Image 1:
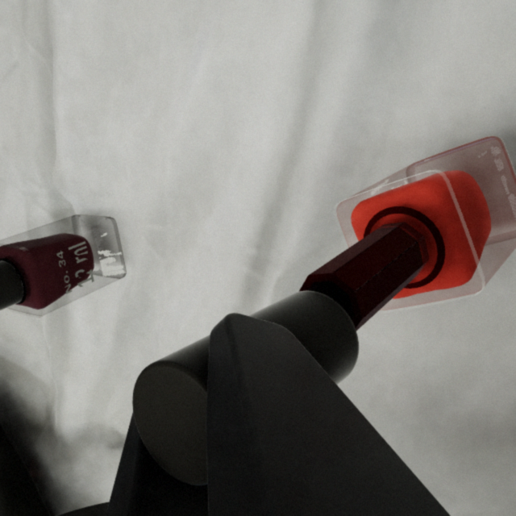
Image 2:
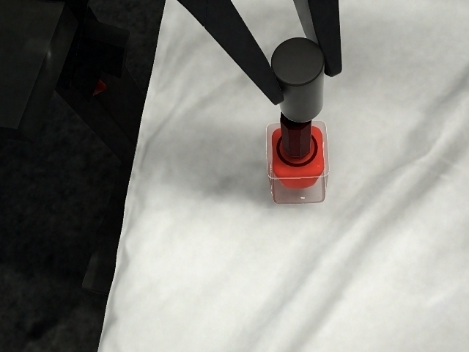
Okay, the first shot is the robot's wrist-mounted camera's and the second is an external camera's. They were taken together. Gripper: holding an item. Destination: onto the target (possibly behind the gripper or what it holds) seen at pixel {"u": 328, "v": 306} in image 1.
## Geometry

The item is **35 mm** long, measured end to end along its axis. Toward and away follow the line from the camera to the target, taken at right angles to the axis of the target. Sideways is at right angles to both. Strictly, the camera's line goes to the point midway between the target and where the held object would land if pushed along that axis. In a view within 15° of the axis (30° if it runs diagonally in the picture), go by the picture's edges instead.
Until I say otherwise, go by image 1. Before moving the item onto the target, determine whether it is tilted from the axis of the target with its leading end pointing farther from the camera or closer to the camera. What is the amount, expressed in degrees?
farther, 4.4°
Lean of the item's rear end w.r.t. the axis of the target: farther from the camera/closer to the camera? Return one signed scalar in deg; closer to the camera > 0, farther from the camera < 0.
4.4
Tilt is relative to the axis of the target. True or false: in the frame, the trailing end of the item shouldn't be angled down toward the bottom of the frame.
False
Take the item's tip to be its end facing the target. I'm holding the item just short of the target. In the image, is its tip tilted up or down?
Down
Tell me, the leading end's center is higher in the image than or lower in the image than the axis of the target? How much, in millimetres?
lower, 2.7 mm
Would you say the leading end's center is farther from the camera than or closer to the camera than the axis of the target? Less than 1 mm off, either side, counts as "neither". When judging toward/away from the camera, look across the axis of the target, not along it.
farther
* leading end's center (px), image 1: (315, 337)
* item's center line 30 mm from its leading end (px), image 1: (200, 410)
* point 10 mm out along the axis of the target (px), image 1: (298, 330)
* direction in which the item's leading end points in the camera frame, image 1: [0.58, -0.22, 0.78]
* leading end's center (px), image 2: (301, 101)
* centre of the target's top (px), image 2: (296, 115)
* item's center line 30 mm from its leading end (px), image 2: (297, 67)
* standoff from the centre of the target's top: 3.9 mm
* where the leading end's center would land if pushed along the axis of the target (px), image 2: (301, 106)
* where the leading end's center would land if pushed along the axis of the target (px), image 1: (326, 328)
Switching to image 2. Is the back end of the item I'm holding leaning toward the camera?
Yes.
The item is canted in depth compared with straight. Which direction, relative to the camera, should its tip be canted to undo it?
Toward the camera
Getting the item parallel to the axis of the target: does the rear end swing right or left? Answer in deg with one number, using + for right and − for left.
2.1
